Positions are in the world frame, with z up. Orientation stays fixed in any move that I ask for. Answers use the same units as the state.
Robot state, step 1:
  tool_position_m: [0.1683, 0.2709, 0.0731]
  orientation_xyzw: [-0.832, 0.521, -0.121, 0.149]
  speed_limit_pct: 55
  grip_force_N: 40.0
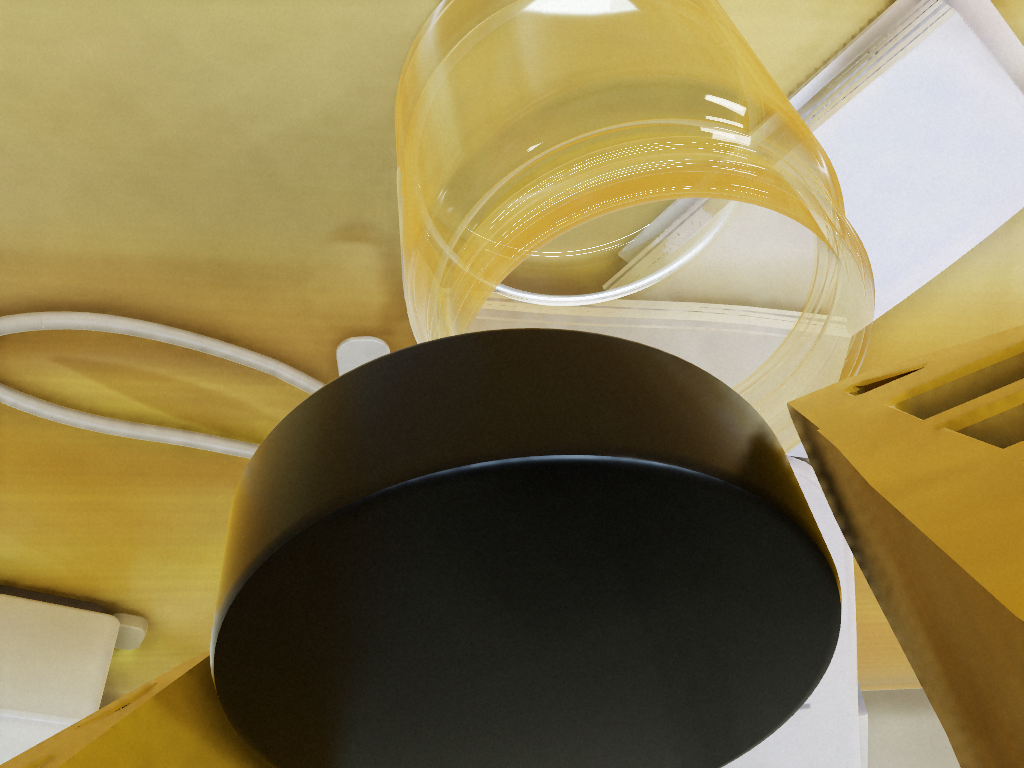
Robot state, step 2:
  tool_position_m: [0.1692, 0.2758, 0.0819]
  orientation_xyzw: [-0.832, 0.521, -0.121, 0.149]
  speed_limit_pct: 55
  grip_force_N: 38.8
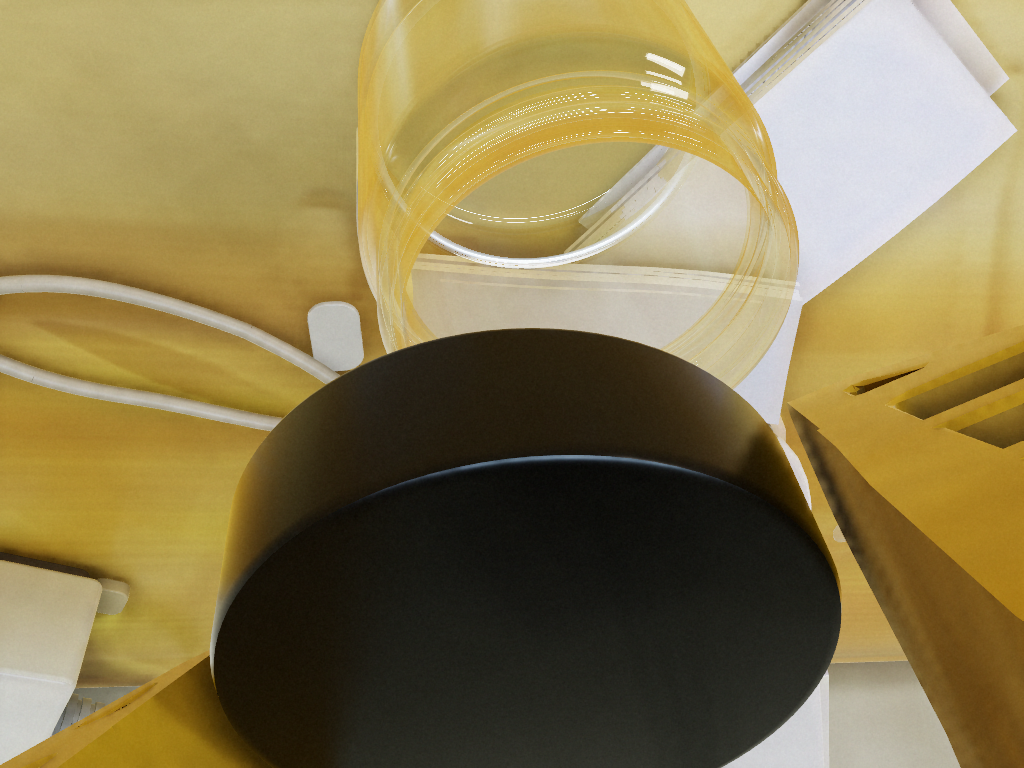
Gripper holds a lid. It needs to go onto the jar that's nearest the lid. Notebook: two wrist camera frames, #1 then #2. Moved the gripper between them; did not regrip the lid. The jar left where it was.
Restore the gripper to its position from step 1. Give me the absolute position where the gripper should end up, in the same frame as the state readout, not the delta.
[0.1683, 0.2709, 0.0731]
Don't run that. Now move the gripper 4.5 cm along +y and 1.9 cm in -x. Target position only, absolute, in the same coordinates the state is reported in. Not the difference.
[0.1502, 0.3208, 0.0819]
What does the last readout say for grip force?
38.8 N
